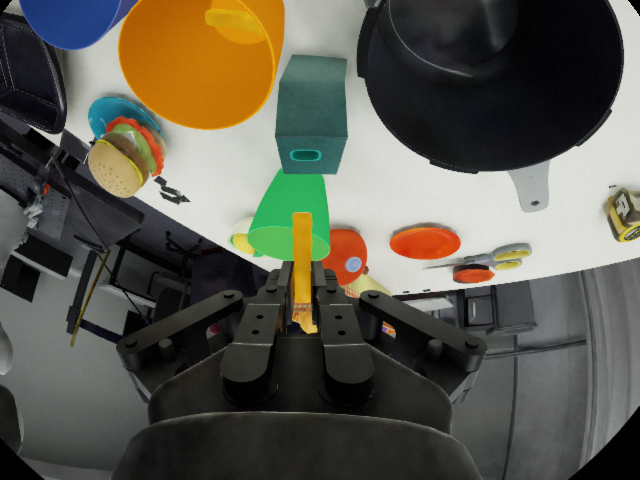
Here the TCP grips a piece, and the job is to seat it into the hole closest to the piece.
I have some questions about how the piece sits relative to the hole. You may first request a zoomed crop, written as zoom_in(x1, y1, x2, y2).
zoom_in(220, 110, 390, 280)
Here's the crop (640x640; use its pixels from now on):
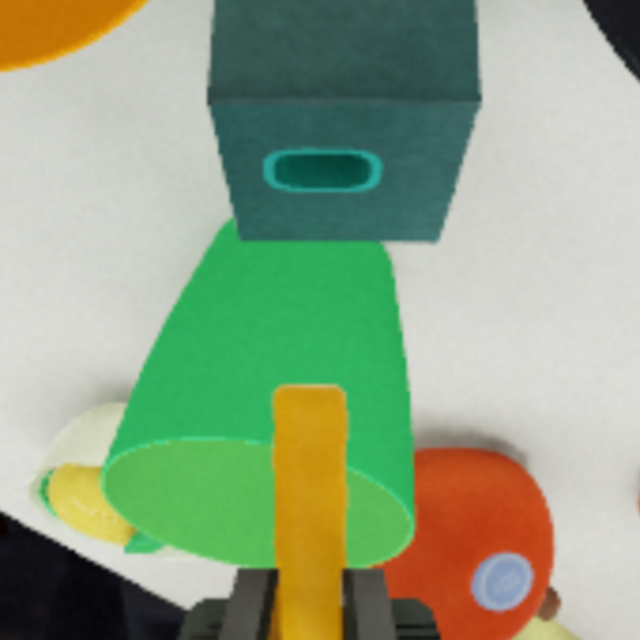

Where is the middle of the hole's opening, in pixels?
(322, 171)

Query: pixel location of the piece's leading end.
(309, 386)

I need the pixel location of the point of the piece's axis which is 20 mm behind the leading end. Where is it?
(309, 513)

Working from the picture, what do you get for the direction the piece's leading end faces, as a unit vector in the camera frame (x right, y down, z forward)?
[0.01, -0.98, -0.20]

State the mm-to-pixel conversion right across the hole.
6.3

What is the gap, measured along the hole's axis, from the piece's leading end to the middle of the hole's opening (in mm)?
34.3 mm

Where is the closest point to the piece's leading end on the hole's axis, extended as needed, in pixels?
(320, 380)

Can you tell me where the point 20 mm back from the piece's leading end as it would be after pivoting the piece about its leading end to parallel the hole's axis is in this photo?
(308, 516)

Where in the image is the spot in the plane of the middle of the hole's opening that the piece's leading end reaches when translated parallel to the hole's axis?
(312, 181)

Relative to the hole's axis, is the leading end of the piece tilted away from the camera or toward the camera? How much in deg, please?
toward, 19°

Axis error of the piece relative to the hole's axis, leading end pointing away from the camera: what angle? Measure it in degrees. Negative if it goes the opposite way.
-19

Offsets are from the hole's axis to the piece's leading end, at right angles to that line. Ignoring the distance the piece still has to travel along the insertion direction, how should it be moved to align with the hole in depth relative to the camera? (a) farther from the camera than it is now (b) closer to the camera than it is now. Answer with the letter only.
b

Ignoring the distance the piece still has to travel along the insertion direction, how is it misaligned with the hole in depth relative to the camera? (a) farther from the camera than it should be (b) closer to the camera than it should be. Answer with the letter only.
a
